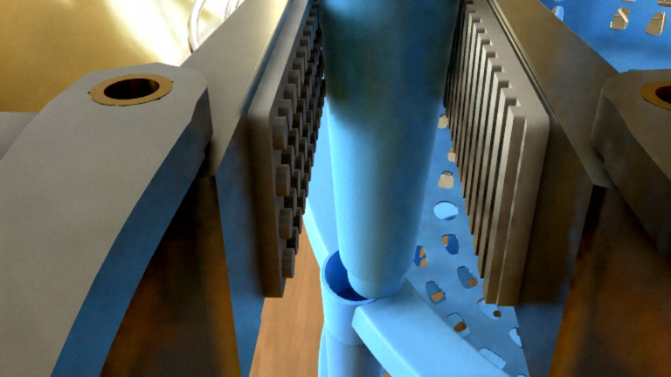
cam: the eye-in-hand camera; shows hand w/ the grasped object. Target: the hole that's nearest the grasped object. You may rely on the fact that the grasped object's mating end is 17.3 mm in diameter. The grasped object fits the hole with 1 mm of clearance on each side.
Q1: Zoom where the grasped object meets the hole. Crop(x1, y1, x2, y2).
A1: crop(250, 107, 520, 377)
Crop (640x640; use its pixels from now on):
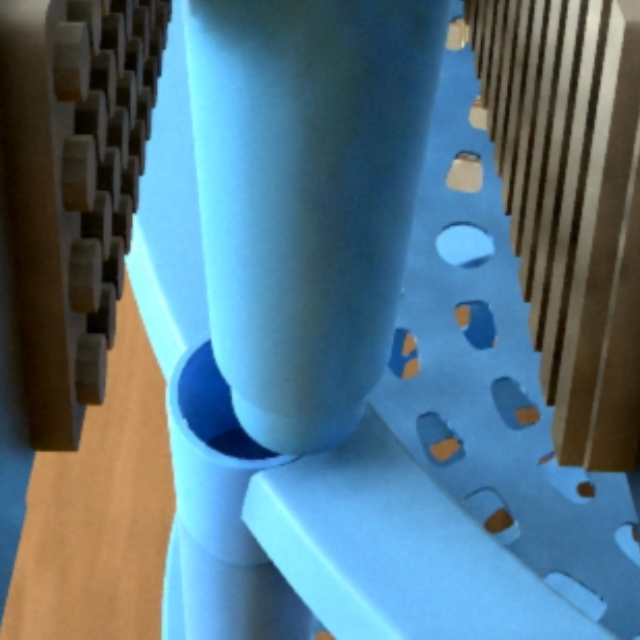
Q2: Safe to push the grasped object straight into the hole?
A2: Not yet. Swing the grasped object's top 8° further from the camera, pivoting on its leading end. Shift the grasped object 6 mm to the left and 2 mm further from the camera. Then slide it straight in.
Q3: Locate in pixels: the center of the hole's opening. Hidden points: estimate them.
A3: [253, 392]
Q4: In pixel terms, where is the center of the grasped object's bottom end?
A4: [299, 394]
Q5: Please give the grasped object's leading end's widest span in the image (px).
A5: 135
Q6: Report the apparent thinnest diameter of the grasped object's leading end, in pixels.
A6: 125
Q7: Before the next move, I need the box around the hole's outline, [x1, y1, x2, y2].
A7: [179, 329, 327, 458]
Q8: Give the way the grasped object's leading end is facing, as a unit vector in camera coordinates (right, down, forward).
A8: [0.04, 0.50, 0.87]
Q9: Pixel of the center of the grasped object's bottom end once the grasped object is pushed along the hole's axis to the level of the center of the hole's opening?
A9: [298, 409]
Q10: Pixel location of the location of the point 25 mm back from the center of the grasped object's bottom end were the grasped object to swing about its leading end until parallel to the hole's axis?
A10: [306, 283]
